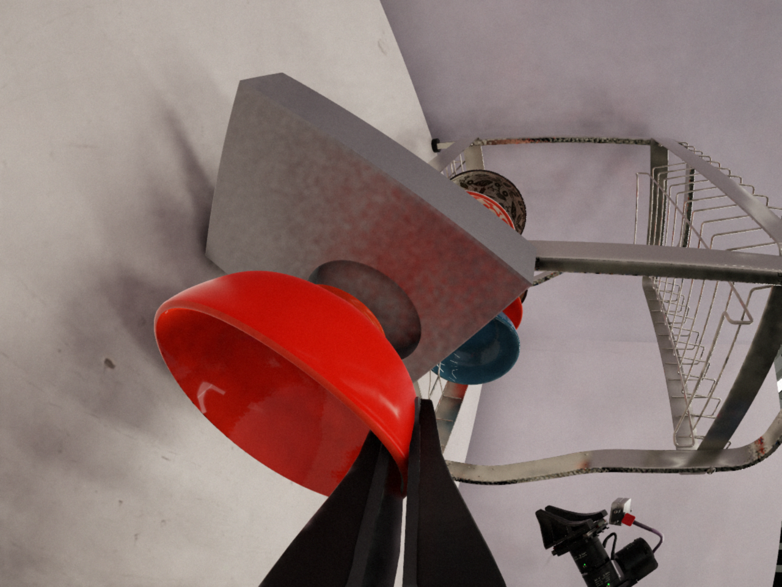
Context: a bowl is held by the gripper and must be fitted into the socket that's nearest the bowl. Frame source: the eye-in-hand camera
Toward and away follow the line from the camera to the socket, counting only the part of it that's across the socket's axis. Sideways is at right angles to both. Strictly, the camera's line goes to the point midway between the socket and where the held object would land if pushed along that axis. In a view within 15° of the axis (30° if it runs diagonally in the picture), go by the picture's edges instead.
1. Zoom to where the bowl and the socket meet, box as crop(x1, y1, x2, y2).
crop(210, 190, 490, 470)
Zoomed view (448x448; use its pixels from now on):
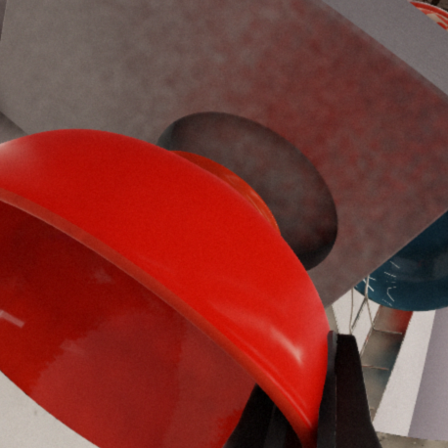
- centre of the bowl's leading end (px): (203, 220)
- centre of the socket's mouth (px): (239, 201)
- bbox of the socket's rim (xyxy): [153, 111, 337, 275]
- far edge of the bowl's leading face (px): (177, 258)
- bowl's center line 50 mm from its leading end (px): (105, 354)
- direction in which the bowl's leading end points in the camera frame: [0.38, -0.57, 0.73]
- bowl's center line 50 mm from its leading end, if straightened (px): (104, 353)
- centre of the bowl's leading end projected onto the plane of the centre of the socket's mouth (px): (226, 191)
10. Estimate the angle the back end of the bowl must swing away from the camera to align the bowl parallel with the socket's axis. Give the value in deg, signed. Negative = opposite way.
0
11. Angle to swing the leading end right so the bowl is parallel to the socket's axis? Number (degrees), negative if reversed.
0
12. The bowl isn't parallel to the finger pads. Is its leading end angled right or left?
right
